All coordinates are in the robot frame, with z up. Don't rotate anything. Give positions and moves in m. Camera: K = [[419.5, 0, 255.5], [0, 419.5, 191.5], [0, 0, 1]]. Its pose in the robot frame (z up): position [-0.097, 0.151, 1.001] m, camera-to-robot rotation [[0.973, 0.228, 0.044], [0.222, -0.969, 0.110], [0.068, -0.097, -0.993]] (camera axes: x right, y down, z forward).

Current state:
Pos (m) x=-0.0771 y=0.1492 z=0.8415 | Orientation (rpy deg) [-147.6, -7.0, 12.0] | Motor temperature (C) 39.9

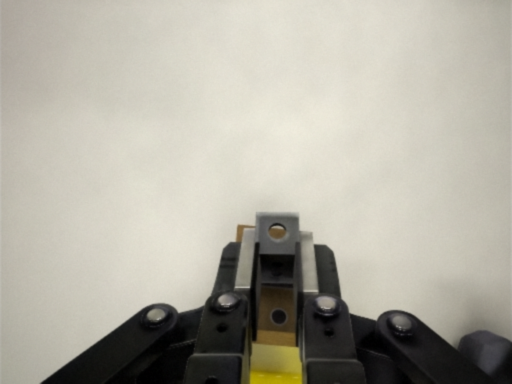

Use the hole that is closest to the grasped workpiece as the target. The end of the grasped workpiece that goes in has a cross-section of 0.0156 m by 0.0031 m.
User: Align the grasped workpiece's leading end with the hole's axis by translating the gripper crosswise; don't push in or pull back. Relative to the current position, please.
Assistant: x=0.0015 y=0.0009 z=-0.0004
